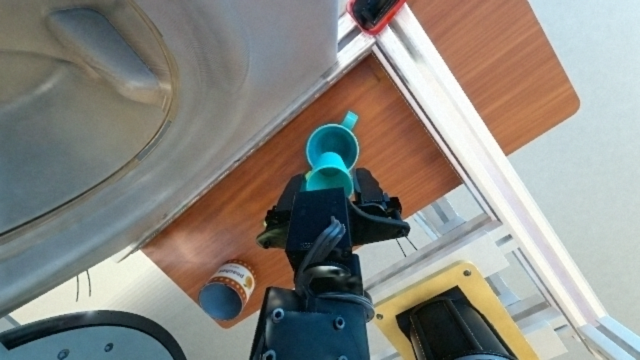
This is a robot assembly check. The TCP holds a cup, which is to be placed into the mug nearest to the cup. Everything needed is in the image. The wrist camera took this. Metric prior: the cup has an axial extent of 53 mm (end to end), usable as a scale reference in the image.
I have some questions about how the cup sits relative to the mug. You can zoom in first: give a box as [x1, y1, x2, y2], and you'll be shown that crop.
[260, 120, 370, 230]
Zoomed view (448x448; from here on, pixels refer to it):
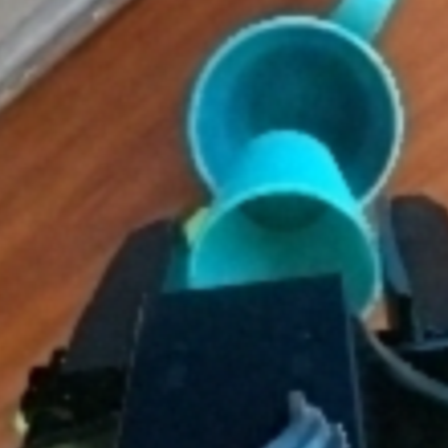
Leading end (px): [283, 182]
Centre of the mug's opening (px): [293, 127]
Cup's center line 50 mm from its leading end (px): [284, 269]
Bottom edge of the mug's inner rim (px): [292, 225]
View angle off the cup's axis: 22 deg
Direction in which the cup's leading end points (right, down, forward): [0.04, -0.44, 0.90]

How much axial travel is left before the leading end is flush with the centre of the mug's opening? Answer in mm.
Hard to tell when looking along the axis: roughly 0 to 21 mm. A side view would help.
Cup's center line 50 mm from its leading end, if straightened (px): [275, 221]
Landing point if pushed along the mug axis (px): [284, 178]

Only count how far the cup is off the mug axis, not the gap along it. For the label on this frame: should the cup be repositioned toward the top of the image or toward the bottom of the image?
Top

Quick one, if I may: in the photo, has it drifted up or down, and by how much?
Down, 14 mm

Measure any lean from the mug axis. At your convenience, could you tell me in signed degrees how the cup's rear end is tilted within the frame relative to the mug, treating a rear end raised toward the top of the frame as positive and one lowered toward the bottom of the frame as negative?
-12°

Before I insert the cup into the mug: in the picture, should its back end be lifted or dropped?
Lifted
